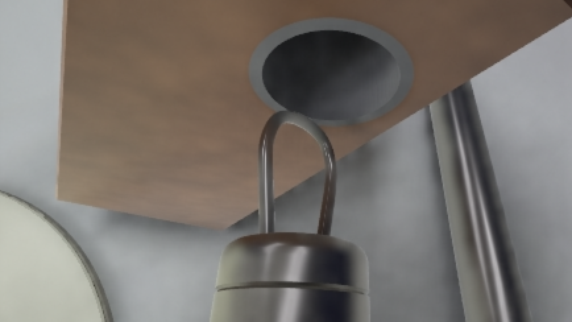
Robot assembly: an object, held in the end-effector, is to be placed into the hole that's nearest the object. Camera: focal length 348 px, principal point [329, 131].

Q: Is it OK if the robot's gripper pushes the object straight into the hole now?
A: Not yet. Move the object 3.1 mm to the right and 4.7 mm nearer to the camera. Then guide it straight in.
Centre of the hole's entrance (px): [330, 82]
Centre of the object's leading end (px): [304, 117]
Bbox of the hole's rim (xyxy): [262, 30, 400, 120]
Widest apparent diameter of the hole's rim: 138 px
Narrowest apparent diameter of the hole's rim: 90 px
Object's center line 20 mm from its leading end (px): [293, 282]
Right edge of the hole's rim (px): [398, 86]
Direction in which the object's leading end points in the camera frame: [0.02, -0.86, 0.50]
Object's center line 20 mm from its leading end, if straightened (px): [291, 281]
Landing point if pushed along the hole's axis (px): [305, 103]
